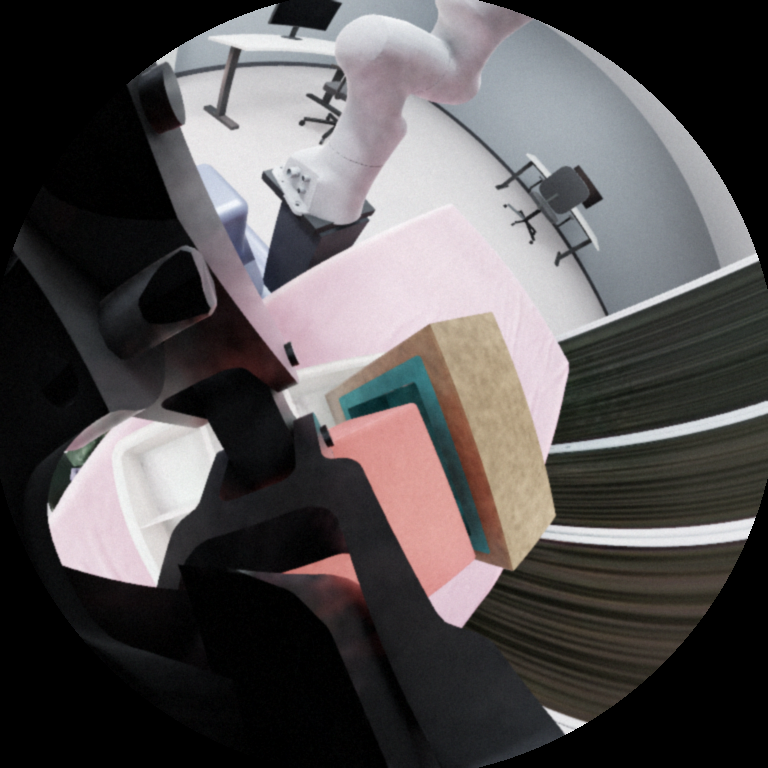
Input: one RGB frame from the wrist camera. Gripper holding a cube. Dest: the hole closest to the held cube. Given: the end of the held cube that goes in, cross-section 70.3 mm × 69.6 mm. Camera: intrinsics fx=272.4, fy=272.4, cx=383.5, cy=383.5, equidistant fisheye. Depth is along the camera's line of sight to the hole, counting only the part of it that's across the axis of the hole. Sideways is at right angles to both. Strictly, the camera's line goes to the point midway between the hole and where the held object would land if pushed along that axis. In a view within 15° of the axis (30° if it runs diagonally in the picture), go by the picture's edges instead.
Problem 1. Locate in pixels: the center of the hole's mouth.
[399, 464]

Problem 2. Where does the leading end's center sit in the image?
[404, 479]

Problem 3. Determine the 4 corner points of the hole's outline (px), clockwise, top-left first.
[347, 408], [415, 380], [472, 536], [389, 511]

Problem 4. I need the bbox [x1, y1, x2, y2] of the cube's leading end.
[351, 400, 478, 557]

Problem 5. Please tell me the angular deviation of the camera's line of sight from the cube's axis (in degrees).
67

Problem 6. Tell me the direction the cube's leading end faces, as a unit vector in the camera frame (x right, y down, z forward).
[0.82, -0.33, 0.47]

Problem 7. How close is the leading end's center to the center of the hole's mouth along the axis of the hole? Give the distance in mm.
5.5 mm

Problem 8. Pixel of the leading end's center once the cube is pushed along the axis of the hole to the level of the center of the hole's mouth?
[413, 474]

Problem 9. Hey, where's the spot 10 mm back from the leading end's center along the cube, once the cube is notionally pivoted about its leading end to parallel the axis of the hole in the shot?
[387, 489]

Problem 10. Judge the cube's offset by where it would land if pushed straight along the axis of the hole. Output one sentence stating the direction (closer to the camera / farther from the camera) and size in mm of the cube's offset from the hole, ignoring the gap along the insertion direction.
The cube is 7.8 mm closer to the camera.

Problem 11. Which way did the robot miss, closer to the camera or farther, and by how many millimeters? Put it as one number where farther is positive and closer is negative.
-7.8 mm

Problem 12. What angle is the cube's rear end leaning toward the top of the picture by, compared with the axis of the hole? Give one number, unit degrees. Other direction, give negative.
-1

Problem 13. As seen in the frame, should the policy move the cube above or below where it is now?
Above

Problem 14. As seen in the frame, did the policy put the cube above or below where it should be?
Below

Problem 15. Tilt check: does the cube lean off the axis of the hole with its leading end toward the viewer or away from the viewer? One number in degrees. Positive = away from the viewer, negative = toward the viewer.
-4

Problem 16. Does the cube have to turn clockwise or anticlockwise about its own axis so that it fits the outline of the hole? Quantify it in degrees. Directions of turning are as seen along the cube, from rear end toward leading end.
0°

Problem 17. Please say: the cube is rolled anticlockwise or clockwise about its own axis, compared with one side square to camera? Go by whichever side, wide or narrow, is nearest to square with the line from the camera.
Clockwise
